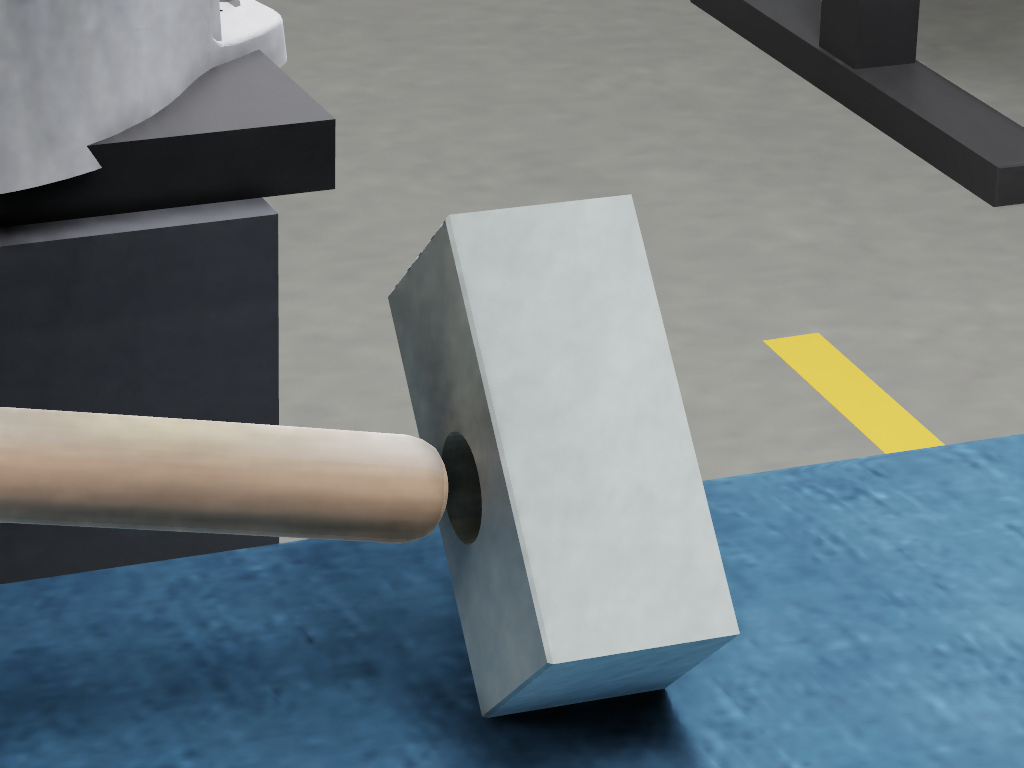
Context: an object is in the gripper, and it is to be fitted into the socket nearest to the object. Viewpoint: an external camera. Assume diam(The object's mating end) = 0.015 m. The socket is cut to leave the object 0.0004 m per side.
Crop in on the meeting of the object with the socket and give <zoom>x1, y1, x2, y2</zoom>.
<zoom>120, 278, 610, 768</zoom>
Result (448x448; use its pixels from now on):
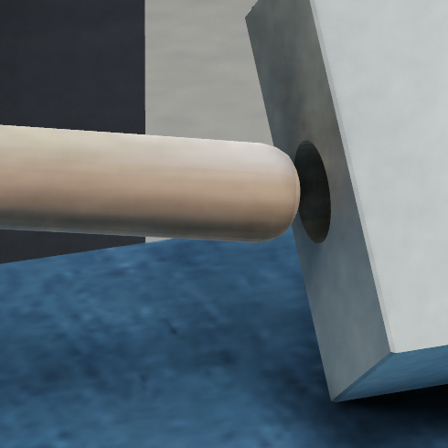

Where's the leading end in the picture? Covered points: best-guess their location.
(289, 194)

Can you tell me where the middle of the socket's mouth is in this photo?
(312, 192)

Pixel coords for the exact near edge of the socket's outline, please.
(329, 189)

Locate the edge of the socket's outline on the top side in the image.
(304, 139)

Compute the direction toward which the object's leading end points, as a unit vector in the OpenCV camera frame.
[0.91, 0.07, 0.41]

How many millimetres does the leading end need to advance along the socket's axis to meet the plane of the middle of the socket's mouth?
3.5 mm

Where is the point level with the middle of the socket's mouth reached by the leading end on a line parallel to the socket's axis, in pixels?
(311, 191)

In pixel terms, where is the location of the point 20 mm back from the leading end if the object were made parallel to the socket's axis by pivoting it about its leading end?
(161, 213)

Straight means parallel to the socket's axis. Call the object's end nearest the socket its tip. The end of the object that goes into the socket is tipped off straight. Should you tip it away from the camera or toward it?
toward

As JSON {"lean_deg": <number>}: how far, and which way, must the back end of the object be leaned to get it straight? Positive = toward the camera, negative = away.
{"lean_deg": -4.7}

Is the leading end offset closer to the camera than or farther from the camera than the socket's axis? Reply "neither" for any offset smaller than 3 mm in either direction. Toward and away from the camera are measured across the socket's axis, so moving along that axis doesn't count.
neither

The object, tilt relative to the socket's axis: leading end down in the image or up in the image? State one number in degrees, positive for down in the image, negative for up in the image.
10.4

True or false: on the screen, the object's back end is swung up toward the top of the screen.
True
